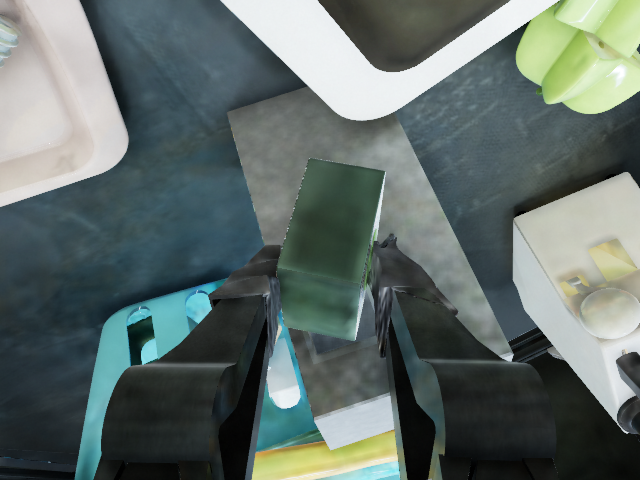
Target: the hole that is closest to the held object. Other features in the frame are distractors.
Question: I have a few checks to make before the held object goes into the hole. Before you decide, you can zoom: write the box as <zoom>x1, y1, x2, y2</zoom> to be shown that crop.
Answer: <zoom>230, 180, 490, 440</zoom>
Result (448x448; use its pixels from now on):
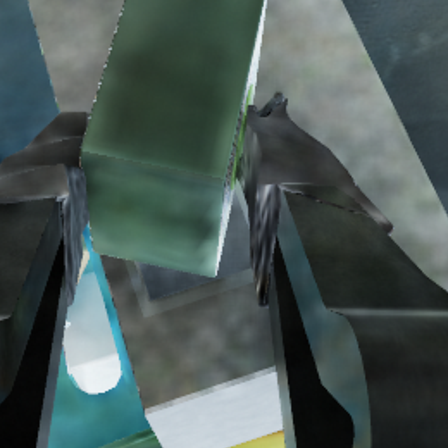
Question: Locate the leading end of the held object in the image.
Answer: (176, 175)
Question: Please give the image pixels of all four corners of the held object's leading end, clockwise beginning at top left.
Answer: (142, 79), (253, 100), (215, 281), (93, 255)
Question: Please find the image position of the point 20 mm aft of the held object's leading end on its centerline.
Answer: (177, 119)
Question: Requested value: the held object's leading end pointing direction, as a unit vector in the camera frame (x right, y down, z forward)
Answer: [0.01, 0.52, 0.86]
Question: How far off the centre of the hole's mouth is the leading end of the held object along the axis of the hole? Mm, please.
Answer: 5 mm
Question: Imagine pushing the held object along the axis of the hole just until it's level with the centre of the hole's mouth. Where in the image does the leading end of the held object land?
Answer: (180, 187)
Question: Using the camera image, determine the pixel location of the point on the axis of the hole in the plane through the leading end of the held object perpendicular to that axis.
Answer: (174, 176)
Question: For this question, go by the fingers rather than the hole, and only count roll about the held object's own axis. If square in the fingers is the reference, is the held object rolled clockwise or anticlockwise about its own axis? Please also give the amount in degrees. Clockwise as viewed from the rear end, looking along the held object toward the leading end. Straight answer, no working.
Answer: 12° clockwise
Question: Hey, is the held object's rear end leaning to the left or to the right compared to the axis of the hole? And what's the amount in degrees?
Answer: 7° right
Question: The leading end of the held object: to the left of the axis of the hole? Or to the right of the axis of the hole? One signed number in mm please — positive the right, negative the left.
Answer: 0
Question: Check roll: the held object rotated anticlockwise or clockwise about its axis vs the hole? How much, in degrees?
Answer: 29° clockwise
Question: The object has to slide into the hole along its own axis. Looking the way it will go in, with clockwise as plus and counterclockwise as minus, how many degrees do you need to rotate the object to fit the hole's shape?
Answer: -29°
